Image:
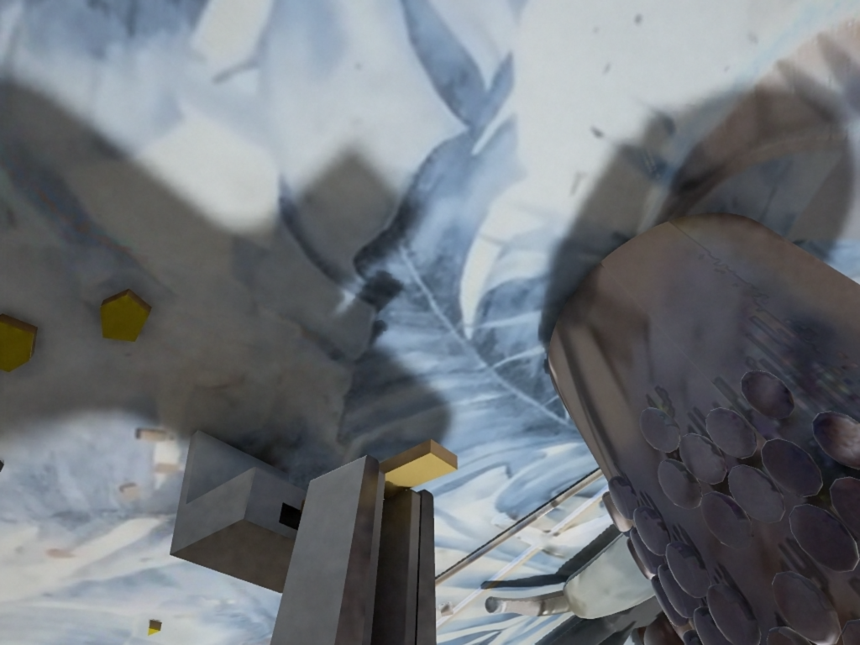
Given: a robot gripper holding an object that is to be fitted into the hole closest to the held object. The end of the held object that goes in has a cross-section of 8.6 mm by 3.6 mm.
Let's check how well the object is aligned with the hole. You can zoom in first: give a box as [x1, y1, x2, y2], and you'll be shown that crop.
[260, 470, 360, 570]
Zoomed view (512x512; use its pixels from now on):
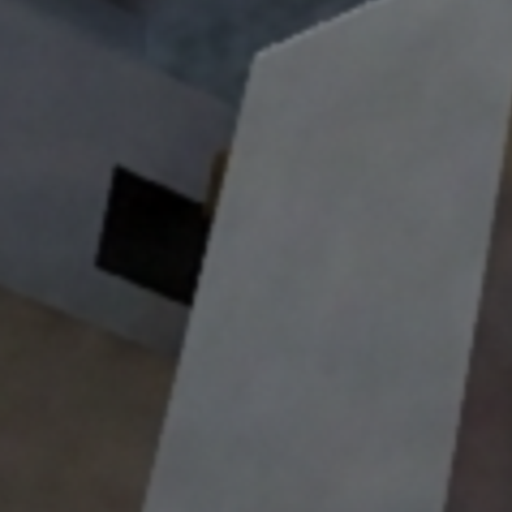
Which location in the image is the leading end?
[262, 214]
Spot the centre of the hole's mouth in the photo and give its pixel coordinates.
[186, 250]
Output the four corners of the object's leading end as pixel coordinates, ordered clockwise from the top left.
[209, 154], [324, 209], [313, 274], [197, 220]
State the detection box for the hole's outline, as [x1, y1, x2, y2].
[94, 163, 272, 336]
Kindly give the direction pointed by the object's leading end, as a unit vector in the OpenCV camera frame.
[-0.76, 0.44, 0.48]
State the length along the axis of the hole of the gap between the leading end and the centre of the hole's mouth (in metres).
0.0027 m
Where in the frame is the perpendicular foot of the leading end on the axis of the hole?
[220, 235]
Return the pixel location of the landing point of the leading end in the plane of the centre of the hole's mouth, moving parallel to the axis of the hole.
[228, 230]
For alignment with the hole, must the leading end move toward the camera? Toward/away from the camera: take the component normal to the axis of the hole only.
yes
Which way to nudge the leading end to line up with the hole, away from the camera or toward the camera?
toward
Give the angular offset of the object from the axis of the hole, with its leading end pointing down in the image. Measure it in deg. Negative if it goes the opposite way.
-1
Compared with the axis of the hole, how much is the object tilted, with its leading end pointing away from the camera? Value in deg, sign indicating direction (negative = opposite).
1
